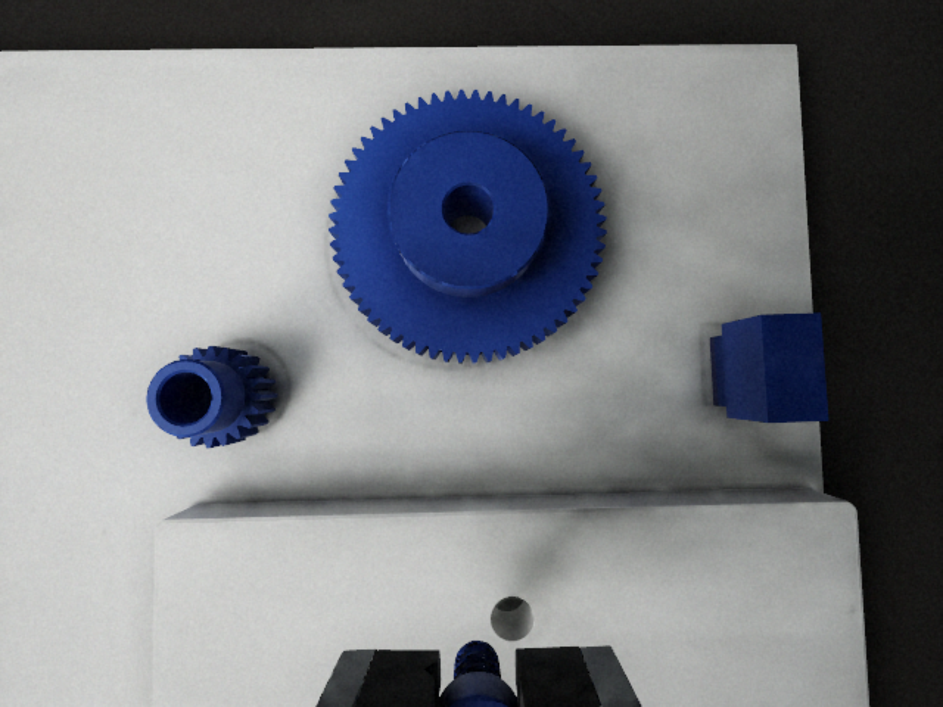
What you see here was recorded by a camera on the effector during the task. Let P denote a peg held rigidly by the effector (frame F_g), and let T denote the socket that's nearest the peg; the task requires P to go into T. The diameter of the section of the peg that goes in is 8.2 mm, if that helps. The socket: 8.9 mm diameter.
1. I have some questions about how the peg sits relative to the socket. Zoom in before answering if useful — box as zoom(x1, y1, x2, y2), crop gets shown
zoom(320, 487, 540, 707)
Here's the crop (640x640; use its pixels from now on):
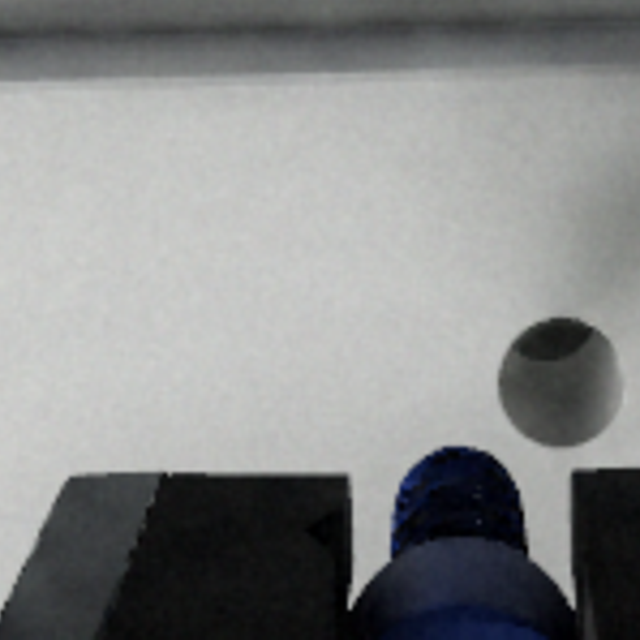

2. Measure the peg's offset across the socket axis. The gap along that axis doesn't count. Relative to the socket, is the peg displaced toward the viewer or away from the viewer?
Away from the viewer

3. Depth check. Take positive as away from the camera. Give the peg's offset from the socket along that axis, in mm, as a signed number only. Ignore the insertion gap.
+1.3

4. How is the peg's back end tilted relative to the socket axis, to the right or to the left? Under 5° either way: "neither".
neither
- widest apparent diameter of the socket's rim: 128 px
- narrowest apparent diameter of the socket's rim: 123 px
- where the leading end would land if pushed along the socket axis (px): [452, 418]
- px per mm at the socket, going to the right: 13.8
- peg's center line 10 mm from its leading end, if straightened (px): [462, 605]
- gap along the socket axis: 12.7 mm
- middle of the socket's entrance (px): [562, 383]
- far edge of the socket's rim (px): [570, 446]
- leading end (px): [457, 512]
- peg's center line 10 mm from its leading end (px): [459, 581]

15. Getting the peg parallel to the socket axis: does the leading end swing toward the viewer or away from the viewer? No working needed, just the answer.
toward

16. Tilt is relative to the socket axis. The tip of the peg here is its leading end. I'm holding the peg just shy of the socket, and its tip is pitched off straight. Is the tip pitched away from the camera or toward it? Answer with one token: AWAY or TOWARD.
AWAY
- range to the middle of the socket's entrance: 12.4 cm
